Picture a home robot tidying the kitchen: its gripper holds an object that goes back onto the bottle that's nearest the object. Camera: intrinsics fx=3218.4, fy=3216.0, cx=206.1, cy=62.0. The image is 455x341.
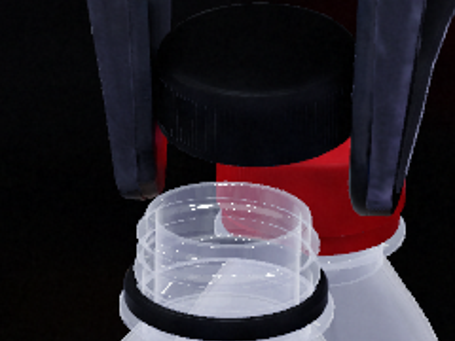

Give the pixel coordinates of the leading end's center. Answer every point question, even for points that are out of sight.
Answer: (259,115)
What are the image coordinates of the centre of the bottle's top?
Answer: (228,213)
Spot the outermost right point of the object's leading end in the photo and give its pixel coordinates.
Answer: (361,114)
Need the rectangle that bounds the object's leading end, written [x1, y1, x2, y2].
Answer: [157, 66, 360, 167]
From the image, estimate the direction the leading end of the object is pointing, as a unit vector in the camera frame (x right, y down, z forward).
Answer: [0.03, 0.87, 0.49]
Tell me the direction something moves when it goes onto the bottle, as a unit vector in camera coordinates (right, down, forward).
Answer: [-0.01, 0.93, 0.36]
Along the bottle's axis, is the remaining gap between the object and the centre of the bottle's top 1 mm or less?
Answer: No
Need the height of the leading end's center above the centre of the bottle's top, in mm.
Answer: 15.2 mm
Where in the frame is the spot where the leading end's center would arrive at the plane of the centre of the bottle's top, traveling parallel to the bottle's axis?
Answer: (256,209)
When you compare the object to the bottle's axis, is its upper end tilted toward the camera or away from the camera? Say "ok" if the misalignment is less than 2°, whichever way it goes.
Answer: Toward
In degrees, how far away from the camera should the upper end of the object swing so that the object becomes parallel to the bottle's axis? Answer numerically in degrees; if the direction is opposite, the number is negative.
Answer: 8
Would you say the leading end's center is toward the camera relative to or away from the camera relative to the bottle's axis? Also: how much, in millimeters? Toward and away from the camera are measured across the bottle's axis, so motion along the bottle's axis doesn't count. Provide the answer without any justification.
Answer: Away, 1.6 mm
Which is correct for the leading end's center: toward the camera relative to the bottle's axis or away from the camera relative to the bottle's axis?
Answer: Away
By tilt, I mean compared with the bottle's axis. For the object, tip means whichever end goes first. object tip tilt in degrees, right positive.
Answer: 2
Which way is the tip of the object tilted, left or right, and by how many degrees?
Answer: Right, 2 degrees
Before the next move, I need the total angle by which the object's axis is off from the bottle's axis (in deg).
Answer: 8°
